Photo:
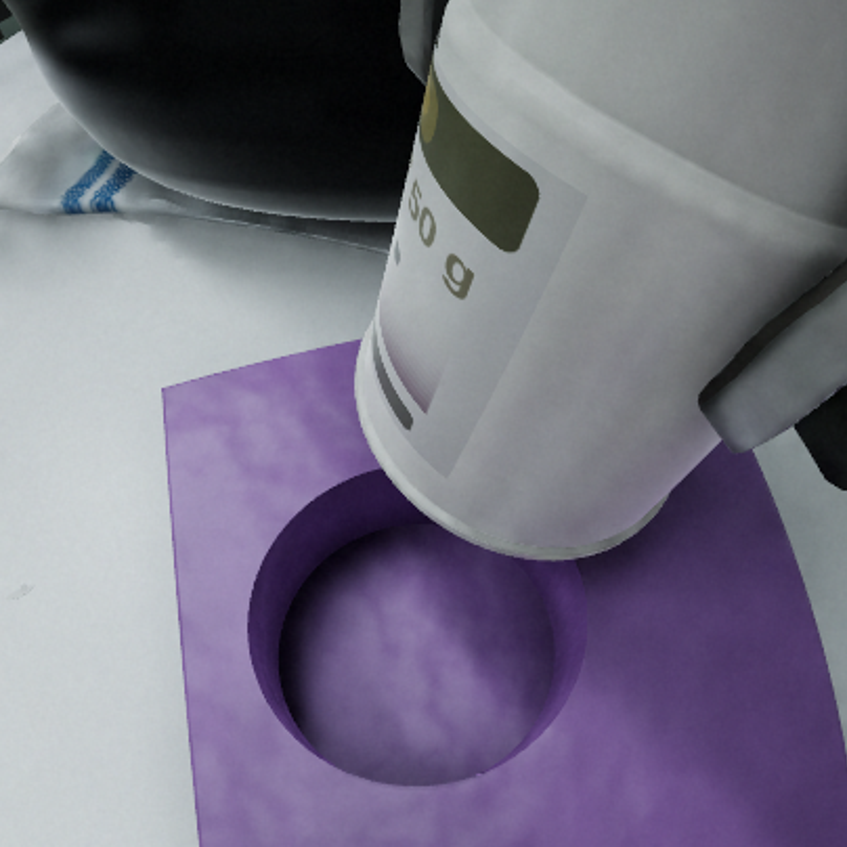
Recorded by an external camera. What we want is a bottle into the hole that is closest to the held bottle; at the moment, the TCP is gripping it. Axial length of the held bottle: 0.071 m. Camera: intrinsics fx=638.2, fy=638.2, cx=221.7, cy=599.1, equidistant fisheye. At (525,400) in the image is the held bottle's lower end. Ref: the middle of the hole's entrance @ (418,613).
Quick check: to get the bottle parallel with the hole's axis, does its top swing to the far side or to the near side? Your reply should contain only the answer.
far side
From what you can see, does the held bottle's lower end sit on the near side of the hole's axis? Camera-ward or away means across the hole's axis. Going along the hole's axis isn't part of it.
no
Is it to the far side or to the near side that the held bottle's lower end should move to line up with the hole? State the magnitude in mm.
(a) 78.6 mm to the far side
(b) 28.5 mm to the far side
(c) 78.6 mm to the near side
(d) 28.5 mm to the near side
d
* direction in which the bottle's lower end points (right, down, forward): [0.13, 0.20, 0.97]
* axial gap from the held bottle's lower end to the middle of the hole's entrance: 13.2 mm
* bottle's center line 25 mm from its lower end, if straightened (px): (549,264)
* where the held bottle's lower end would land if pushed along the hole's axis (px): (514,450)
